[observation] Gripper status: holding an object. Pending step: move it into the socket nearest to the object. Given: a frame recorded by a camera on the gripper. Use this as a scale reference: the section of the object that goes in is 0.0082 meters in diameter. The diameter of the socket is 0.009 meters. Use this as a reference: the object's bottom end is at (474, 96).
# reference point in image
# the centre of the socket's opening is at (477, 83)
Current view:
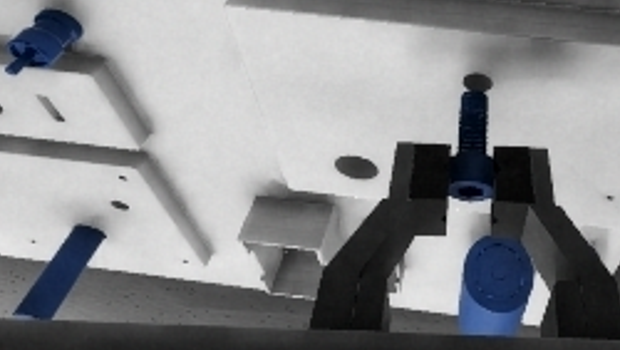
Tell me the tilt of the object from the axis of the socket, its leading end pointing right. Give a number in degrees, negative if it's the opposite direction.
-4.0
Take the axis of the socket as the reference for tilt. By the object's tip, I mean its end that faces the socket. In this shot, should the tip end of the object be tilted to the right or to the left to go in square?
It should be tilted to the right.
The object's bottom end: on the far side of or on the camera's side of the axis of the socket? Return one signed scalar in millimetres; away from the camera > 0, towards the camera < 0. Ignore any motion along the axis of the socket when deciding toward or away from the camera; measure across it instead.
2
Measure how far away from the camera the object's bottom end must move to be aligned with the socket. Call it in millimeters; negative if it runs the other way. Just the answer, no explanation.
-2
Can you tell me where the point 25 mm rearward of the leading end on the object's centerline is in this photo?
(471, 179)
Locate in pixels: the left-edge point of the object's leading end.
(460, 95)
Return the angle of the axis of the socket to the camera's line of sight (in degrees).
51.7°
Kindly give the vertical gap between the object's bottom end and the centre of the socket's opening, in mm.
4 mm
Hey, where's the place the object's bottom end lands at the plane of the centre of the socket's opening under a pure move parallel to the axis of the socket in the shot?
(475, 86)
